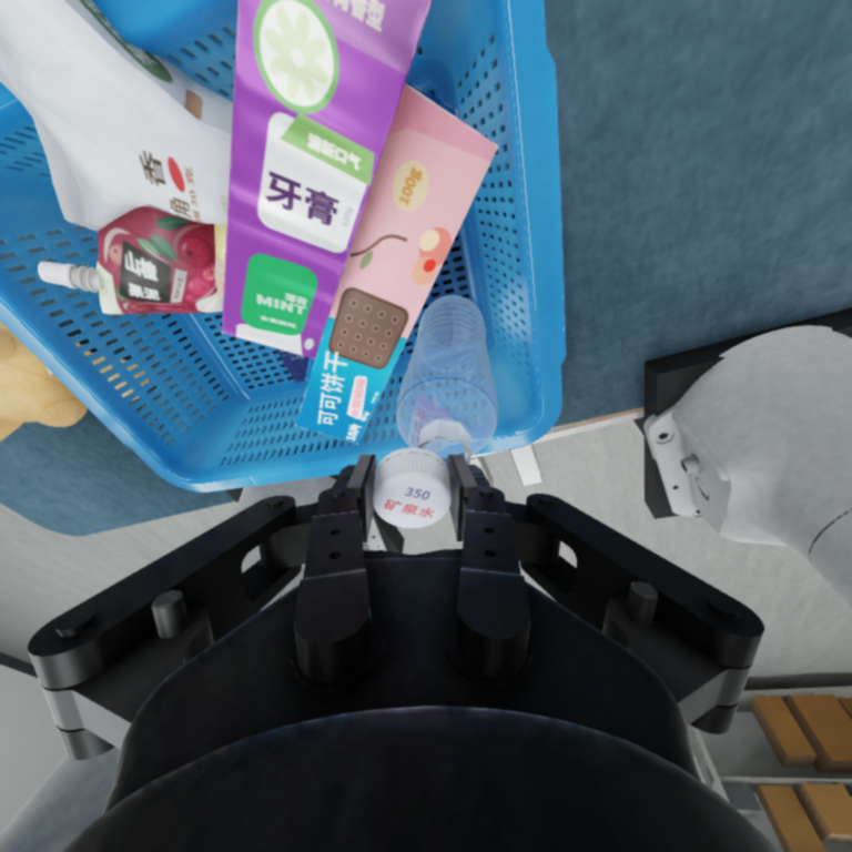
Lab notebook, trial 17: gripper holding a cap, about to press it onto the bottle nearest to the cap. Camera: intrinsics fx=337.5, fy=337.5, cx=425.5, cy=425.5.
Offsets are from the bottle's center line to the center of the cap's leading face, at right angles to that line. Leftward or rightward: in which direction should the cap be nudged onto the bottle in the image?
Rightward

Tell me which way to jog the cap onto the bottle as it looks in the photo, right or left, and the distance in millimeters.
Right, 14 millimeters

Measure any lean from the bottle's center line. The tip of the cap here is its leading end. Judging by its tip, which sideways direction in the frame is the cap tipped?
Left

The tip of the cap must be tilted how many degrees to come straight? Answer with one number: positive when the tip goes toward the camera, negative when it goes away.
+2°

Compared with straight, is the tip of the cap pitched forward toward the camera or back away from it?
The tip is pitched back away from the camera.

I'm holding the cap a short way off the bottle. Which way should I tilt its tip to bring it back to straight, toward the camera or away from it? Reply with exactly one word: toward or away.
toward
